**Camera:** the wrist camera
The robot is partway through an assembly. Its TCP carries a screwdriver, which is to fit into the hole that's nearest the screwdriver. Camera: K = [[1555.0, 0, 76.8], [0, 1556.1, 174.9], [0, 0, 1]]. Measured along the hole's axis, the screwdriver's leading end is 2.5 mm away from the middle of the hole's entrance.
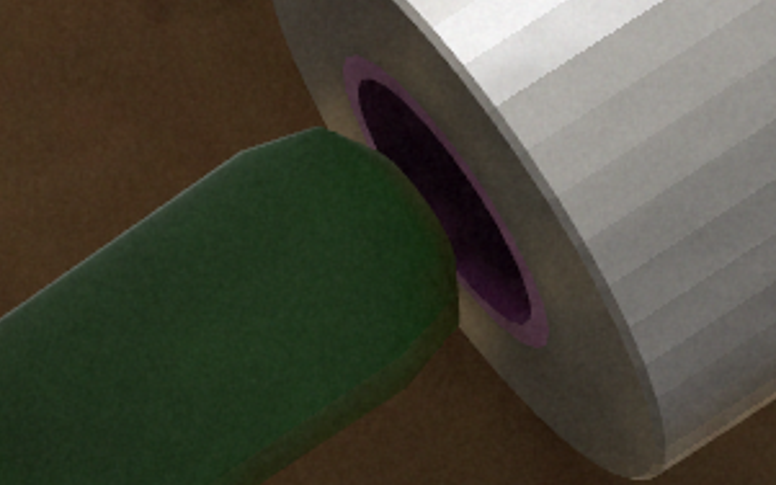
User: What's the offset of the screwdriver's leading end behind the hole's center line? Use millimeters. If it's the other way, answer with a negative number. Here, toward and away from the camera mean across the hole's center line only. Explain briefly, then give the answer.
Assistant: Leading end at (416, 209), hole at (441, 201)
Gap along the axis ≈ 2.5 mm
Pushed straight in, it lands at (440, 193)
Its miss has a component of 4.1 px toward the viewer
Scale that way ≈ 2.54 px/mm
Offset = 4.1 / 2.54 = 1.6 mm
Answer: -1.6

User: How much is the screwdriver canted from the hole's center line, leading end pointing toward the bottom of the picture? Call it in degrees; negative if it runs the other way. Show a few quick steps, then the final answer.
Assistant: Leading end at (416, 209)
30 mm back along its center line: (127, 397)
If it were straight, that would be at (125, 394)
The difference has a component of 3.7 px toward the bottom of the picture
At about 11.67 px/mm, that's 3.7 / 11.67 = 0.3 mm
Its rear end leans asin(0.3 / 30) = 1° that way, so its leading end points toward the top of the picture
Answer: -1

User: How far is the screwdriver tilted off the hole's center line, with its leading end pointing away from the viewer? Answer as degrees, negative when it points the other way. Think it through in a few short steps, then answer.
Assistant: If it were straight, the screwdriver would be seen about 78° from end-on
It's seen about 79° from end-on
Its rear end leans 79 - 78 = 1° away from the viewer, so its leading end points toward the viewer
Answer: -1

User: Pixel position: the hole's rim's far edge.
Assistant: (415, 217)

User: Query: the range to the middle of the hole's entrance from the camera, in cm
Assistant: 14.1 cm

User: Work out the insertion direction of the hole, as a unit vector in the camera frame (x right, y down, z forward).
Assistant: [0.85, -0.53, 0.04]

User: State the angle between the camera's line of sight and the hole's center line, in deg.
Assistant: 77

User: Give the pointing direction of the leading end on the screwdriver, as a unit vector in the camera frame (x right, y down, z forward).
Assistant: [0.84, -0.54, 0.03]
